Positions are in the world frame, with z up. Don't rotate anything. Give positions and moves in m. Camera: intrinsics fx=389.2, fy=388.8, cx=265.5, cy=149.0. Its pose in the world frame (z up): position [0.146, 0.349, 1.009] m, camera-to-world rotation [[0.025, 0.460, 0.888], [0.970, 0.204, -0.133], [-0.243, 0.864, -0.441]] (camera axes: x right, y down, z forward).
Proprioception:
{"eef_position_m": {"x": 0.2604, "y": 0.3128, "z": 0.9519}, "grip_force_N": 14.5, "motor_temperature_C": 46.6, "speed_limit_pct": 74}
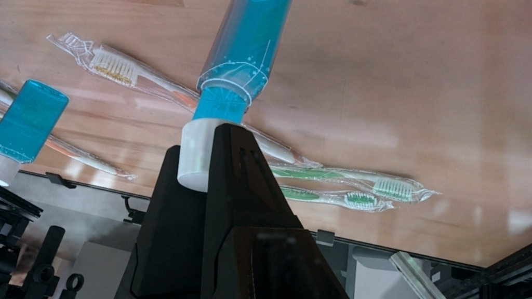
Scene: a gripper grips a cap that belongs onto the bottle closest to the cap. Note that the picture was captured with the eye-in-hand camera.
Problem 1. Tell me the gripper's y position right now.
0.3128 m

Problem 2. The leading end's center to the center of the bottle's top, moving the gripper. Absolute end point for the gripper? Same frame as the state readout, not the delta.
{"x": 0.2691, "y": 0.3087, "z": 0.9467}

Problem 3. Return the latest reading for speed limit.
74%
